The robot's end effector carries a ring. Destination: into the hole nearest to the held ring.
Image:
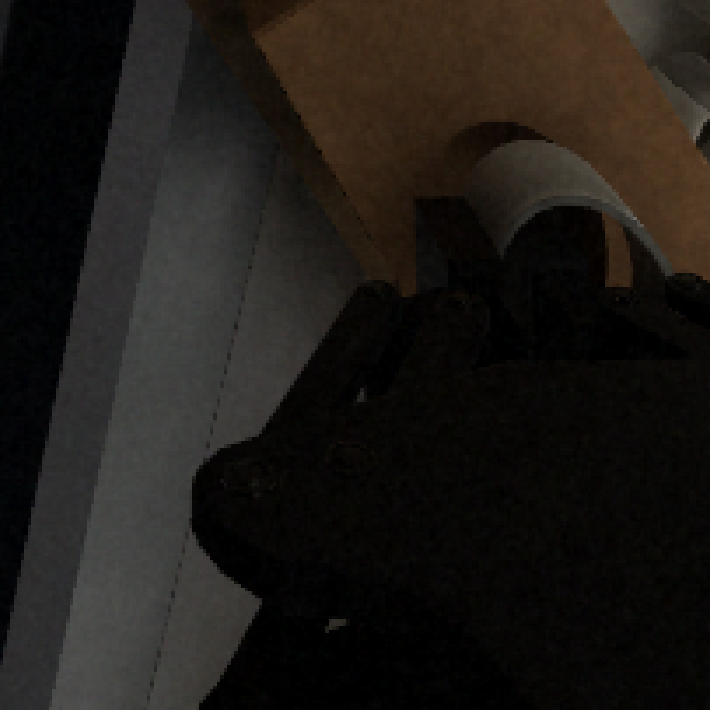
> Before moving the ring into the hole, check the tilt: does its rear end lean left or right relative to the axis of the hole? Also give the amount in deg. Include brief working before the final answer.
Leading end at (547, 253)
10 mm back along its center line: (570, 289)
If it were straight, that would be at (569, 287)
The difference has a component of 0.7 px right
At about 6.77 px/mm, that's 0.7 / 6.77 = 0.1 mm
Its rear end leans asin(0.1 / 10) = 1° that way, so its leading end points left
=> 1 deg right
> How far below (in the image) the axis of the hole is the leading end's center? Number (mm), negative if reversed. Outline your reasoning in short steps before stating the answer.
Leading end at (547, 253), hole at (515, 233)
Gap along the axis ≈ 8.9 mm
Pushed straight in, it lands at (529, 225)
Its miss has a component of 8.4 px up in the image
Scale that way ≈ 6.68 px/mm
Offset = 8.4 / 6.68 = 1.3 mm
=> -1.3
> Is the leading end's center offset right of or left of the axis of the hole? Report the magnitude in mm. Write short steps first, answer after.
Leading end at (547, 253), hole at (515, 233)
Gap along the axis ≈ 8.9 mm
Pushed straight in, it lands at (529, 225)
Its miss has a component of 14.1 px right
Scale that way ≈ 6.09 px/mm
Offset = 14.1 / 6.09 = 2.3 mm
=> 2.3 mm right
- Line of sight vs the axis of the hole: 28 deg
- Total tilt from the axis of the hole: 2 deg
